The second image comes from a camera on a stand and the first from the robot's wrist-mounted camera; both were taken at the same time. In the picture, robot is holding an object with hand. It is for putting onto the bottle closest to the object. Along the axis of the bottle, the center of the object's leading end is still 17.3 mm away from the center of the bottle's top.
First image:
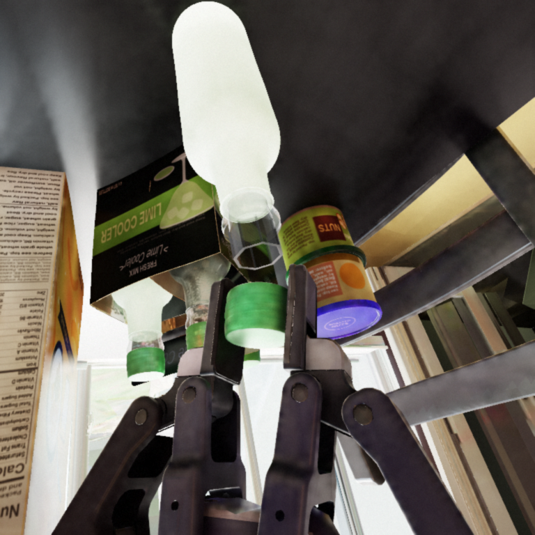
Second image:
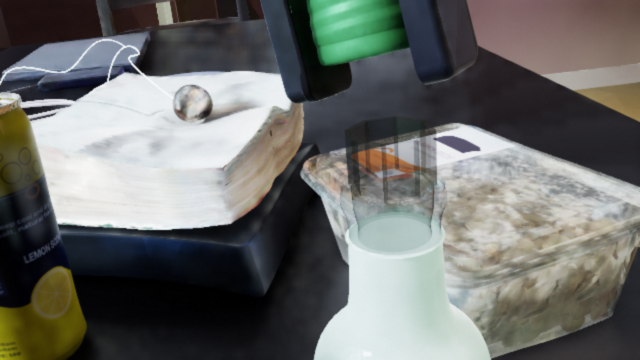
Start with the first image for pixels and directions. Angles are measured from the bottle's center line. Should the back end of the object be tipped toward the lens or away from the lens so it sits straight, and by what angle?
Away from the lens, 2°
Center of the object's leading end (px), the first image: x=260, y=295
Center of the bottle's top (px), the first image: x=258, y=256
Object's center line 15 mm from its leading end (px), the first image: x=259, y=332
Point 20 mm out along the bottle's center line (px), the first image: x=268, y=300
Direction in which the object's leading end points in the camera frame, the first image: [0.02, -0.87, 0.50]
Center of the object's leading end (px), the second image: x=376, y=54
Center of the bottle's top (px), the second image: x=389, y=129
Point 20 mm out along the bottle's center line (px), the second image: x=385, y=42
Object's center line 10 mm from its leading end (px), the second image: x=367, y=9
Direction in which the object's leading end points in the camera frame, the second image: [0.22, 0.95, 0.21]
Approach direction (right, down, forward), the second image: [0.09, 0.92, 0.38]
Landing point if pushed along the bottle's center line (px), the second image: x=380, y=128
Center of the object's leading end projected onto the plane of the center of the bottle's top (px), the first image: x=252, y=258
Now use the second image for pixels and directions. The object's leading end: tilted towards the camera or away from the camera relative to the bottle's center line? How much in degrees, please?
Towards, 9°
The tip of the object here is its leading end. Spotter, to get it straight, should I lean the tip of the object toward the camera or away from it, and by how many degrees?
Away from the camera, 9°
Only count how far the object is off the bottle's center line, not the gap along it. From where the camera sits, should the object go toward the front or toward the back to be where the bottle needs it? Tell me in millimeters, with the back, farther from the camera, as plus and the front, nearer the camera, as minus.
-1.7 mm
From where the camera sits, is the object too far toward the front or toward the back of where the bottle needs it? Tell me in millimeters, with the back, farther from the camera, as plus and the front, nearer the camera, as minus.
+1.7 mm
